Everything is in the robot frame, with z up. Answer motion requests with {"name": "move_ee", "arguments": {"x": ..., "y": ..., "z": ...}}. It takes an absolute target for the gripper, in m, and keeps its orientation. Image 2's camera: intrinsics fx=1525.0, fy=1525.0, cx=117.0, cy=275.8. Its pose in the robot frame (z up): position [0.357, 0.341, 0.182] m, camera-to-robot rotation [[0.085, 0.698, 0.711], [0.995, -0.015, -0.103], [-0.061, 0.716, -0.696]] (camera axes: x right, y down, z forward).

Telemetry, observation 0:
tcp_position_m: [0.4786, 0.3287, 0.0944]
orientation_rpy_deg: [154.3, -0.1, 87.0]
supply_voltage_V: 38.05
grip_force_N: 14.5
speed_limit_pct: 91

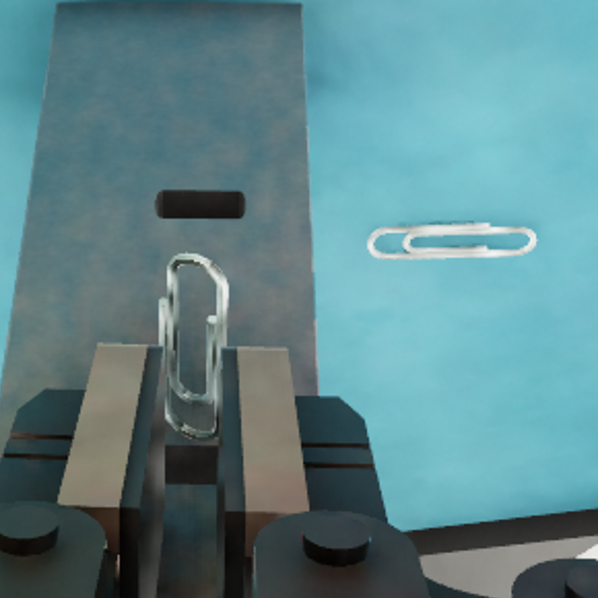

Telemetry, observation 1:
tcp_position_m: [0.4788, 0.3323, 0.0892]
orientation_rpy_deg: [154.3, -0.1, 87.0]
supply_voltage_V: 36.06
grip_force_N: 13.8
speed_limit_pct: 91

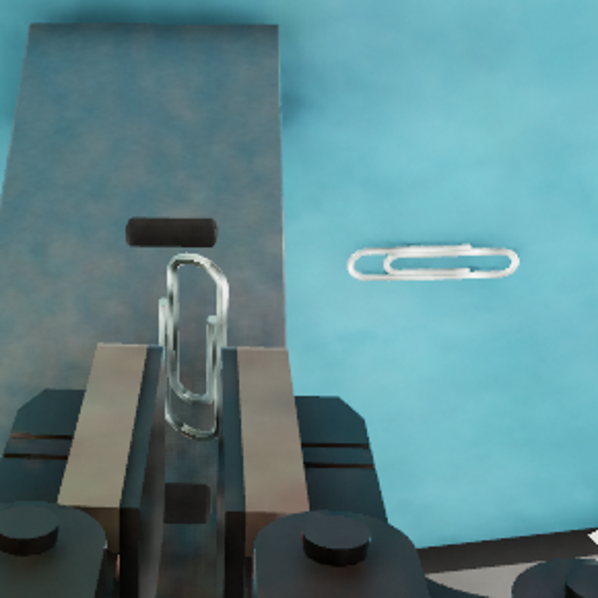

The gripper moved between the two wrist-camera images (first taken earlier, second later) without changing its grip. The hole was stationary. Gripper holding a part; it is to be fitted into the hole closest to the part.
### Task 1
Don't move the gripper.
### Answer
{"name": "move_ee", "arguments": {"x": 0.4788, "y": 0.3323, "z": 0.0892}}
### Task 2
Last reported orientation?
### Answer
[154.3, -0.1, 87.0]
